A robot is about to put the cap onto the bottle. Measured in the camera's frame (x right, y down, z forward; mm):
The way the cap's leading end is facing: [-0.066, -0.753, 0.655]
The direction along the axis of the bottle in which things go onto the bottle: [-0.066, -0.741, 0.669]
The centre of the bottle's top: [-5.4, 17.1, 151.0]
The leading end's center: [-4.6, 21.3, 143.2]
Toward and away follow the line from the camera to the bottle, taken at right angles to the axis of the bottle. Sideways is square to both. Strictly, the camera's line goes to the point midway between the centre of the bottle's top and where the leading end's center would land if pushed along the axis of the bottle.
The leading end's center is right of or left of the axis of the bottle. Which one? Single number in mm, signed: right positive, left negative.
+0.3

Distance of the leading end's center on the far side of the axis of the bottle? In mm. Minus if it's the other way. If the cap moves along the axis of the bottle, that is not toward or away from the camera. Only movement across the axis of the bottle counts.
-2.9

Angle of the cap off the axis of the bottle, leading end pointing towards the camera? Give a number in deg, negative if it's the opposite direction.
+1
